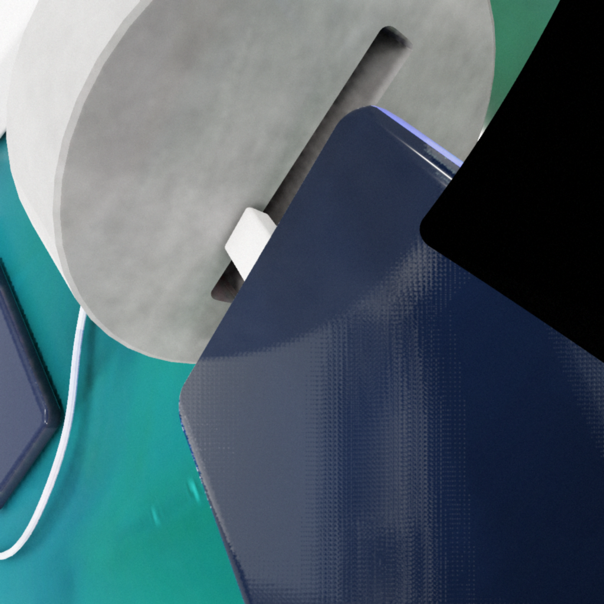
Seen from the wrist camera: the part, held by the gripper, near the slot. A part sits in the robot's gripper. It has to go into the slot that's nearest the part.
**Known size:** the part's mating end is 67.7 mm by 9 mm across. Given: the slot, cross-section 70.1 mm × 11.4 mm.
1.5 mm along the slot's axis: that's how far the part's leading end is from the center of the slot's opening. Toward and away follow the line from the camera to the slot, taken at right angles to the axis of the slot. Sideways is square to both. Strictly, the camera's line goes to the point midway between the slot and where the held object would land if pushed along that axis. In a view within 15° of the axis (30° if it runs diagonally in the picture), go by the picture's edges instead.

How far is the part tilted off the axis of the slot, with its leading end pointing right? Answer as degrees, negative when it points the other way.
+3
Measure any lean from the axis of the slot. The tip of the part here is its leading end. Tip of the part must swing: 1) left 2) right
1
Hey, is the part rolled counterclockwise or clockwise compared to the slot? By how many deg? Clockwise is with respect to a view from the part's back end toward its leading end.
2 deg counterclockwise
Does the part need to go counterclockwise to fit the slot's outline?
No
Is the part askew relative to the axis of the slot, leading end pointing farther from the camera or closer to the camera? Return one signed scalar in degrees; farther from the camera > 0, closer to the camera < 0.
+15
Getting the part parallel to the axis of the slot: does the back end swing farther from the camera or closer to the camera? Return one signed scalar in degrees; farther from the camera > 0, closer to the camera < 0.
+15
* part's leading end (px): (245, 230)
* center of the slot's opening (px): (306, 177)
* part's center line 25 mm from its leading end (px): (287, 291)
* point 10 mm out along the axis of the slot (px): (332, 201)
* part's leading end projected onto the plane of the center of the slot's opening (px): (242, 226)
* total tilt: 15 deg
